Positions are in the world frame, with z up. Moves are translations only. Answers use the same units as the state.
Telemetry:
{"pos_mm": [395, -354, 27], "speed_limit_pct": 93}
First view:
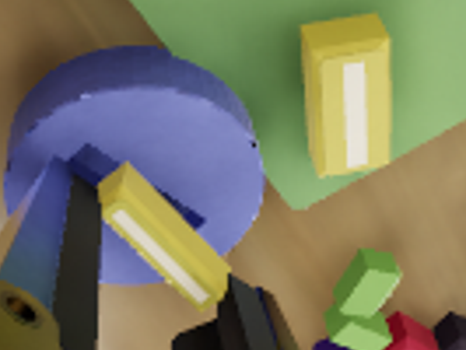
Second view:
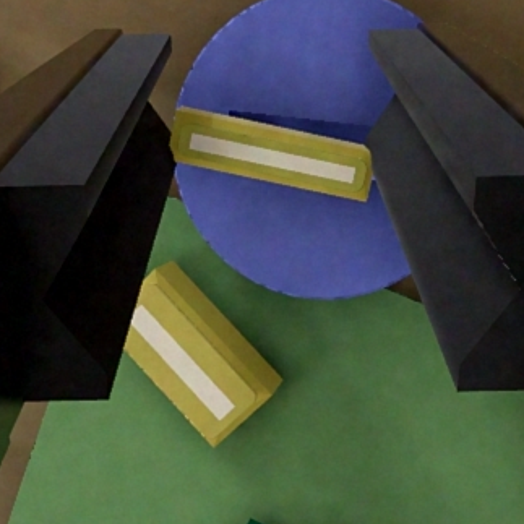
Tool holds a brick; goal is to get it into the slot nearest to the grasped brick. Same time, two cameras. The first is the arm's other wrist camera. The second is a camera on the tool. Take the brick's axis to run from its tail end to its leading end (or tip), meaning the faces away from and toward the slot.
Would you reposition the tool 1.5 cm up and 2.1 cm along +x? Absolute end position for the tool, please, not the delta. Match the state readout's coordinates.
[416, -354, 42]
